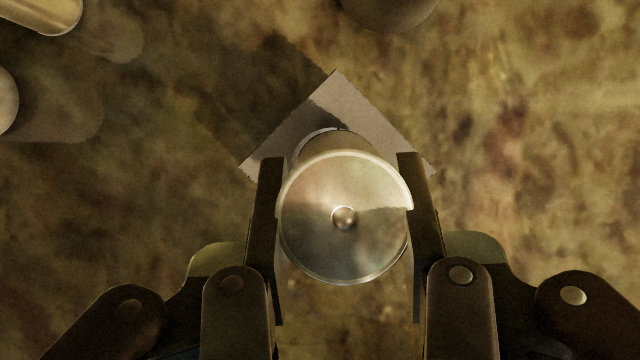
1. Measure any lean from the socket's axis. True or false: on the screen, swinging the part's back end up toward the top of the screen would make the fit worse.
False
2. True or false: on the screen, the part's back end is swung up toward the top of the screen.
False
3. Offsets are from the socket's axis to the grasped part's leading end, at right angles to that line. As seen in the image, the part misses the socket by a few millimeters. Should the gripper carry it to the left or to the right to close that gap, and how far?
To the left, 2.1 mm
